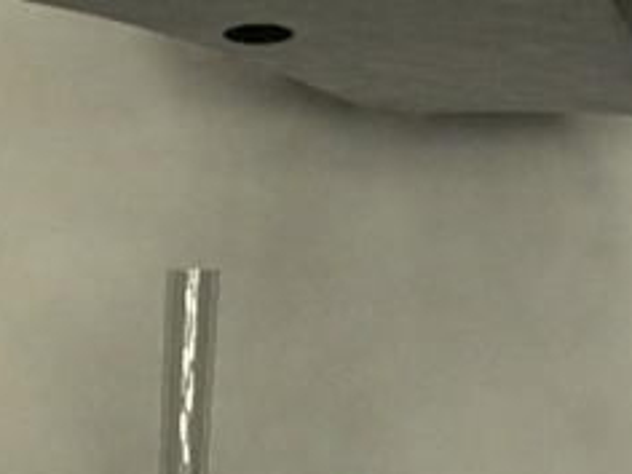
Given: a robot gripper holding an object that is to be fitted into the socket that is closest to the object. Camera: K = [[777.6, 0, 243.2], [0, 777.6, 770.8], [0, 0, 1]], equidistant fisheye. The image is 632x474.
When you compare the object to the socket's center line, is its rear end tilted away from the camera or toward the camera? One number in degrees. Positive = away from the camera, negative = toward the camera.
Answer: 3.2
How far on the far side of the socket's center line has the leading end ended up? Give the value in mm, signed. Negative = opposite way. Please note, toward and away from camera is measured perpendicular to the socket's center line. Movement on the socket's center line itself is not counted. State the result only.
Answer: 1.3
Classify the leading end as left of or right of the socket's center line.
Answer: left
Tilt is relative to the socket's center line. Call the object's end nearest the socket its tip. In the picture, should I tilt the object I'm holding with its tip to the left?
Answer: Yes
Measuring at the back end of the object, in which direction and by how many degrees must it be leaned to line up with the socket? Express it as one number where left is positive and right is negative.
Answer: -4.9°
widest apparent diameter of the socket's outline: 73 px
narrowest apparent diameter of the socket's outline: 22 px
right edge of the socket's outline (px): (295, 34)
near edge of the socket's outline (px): (260, 23)
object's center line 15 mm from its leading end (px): (187, 388)
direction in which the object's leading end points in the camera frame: [0.07, -0.80, -0.60]
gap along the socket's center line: 30.2 mm
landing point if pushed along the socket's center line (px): (187, 39)
